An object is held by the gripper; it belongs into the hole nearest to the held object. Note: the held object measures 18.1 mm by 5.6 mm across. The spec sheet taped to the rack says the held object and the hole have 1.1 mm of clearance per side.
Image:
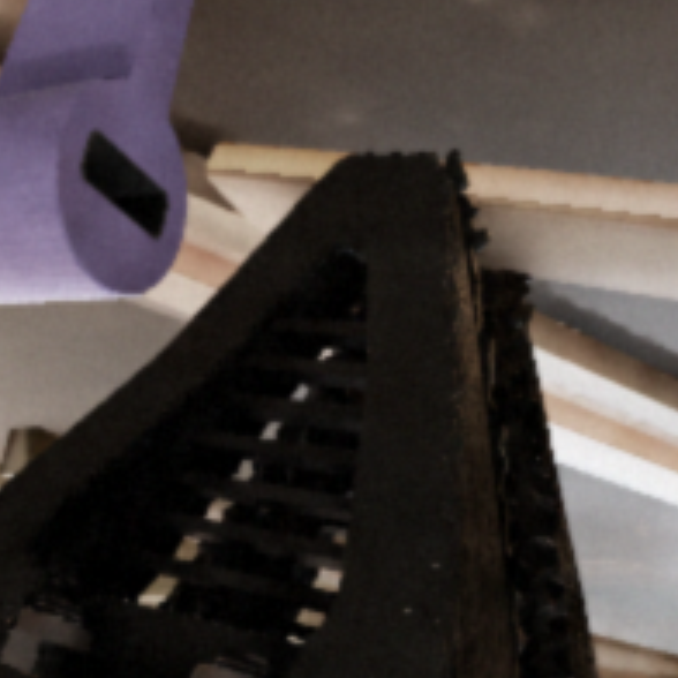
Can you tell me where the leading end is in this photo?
x=245, y=191
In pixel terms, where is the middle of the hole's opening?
x=127, y=186
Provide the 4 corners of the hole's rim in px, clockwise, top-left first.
x=94, y=128, x=168, y=195, x=157, y=240, x=81, y=175
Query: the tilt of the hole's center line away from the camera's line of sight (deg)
53.7 degrees
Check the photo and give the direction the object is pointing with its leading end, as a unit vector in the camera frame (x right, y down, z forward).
[-0.76, -0.13, 0.64]
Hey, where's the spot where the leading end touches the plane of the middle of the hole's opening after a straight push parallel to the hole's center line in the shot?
x=121, y=205
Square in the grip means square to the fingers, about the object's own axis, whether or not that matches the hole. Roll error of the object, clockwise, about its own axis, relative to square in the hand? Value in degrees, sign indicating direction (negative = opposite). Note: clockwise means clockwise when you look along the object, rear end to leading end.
0.0
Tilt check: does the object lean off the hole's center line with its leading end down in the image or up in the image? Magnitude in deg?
Up, 9.4 degrees
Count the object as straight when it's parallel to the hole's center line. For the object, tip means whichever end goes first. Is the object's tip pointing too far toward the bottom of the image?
No
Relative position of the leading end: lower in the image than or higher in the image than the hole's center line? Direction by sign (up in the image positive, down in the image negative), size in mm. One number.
-3
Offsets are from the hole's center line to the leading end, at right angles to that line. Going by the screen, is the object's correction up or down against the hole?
The correction is up on the screen.
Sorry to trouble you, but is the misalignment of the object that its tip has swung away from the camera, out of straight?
Yes
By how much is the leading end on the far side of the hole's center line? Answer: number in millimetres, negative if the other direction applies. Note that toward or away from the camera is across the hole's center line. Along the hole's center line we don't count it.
-2
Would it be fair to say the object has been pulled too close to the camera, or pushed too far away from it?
pulled
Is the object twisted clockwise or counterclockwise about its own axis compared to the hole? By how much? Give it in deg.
Clockwise, 2.9 degrees
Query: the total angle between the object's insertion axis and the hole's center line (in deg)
13.5 degrees
